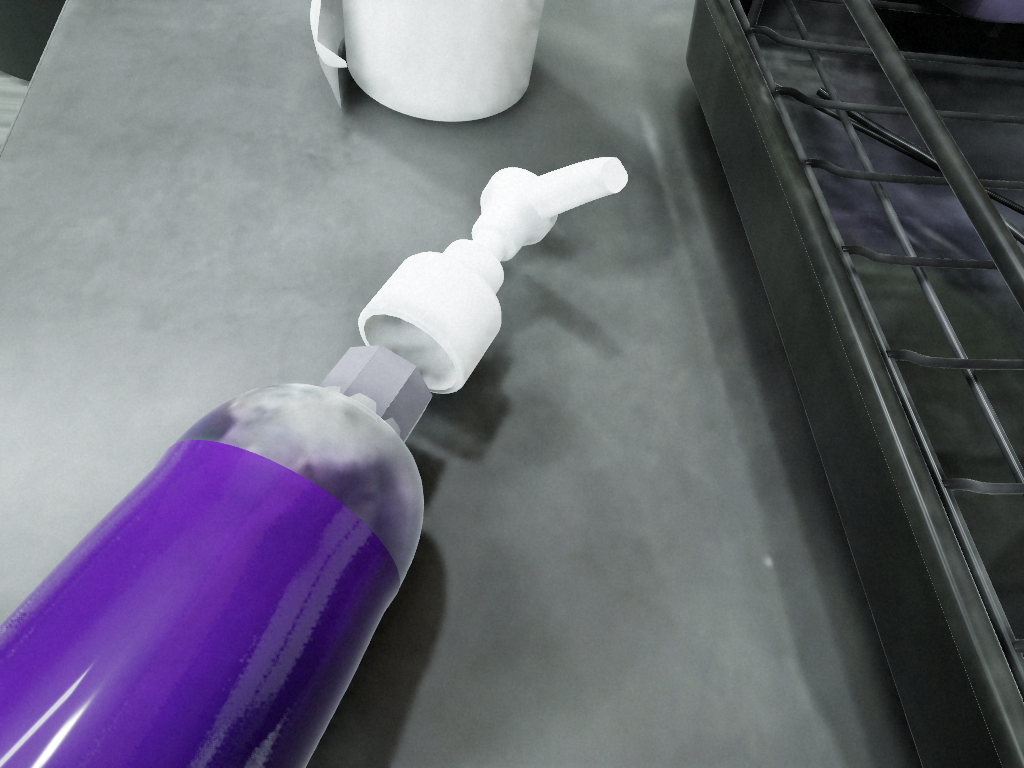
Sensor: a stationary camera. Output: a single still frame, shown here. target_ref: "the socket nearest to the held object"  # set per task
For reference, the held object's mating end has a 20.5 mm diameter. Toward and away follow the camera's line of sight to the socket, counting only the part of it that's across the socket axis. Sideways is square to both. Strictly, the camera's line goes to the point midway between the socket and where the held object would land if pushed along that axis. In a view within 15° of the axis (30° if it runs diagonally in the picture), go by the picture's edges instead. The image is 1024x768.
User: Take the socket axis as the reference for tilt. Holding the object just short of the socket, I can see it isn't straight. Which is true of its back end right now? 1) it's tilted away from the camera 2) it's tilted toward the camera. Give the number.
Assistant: 2
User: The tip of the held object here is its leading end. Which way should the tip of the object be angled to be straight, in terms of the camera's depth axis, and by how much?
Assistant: Toward the camera, 11°
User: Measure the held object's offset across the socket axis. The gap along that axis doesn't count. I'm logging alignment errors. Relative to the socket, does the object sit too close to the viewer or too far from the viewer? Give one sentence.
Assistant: It sits too far from the viewer.
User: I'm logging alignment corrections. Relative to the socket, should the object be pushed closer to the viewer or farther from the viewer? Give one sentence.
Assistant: It should be pushed closer to the viewer.
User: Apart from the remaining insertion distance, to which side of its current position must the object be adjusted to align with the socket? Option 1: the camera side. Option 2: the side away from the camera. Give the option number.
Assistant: 1
